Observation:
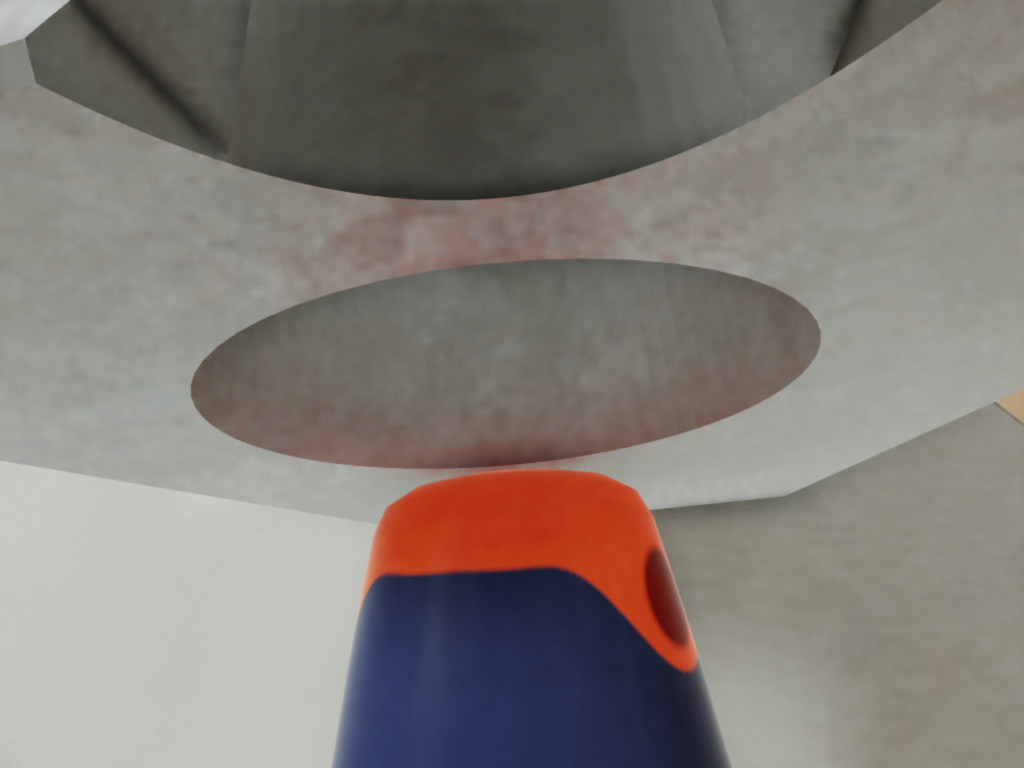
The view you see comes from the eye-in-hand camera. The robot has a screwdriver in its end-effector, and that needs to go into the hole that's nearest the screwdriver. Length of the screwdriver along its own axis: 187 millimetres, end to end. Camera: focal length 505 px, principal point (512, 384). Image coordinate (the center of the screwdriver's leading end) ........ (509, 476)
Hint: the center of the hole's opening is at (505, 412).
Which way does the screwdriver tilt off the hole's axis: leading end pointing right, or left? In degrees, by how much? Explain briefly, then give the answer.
Leading end at (509, 476)
20 mm back along its center line: (522, 694)
If it were straight, that would be at (526, 696)
The difference has a component of 3.4 px left
At about 10.91 px/mm, that's 3.4 / 10.91 = 0.3 mm
Its tail end leans asin(0.3 / 20) = 1° that way, so its leading end points right
=> 1° right

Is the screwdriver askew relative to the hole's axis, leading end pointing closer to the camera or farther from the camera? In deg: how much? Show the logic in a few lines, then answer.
If it were straight, the screwdriver would be seen about 80° from end-on
It's seen about 83° from end-on
Its tail end leans 83 - 80 = 3° farther from the camera, so its leading end points closer to the camera
=> 3° closer

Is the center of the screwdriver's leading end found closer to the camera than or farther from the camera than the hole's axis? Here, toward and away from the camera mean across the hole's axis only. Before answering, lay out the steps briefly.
Leading end at (509, 476), hole at (505, 412)
Gap along the axis ≈ 2.1 mm
Pushed straight in, it lands at (508, 457)
Its miss has a component of 43.7 px farther from the camera
Scale that way ≈ 2.78 px/mm
Offset = 43.7 / 2.78 = 15.7 mm
=> Farther
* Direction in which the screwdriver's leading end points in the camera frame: [-0.06, -0.95, 0.30]
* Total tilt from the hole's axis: 3°
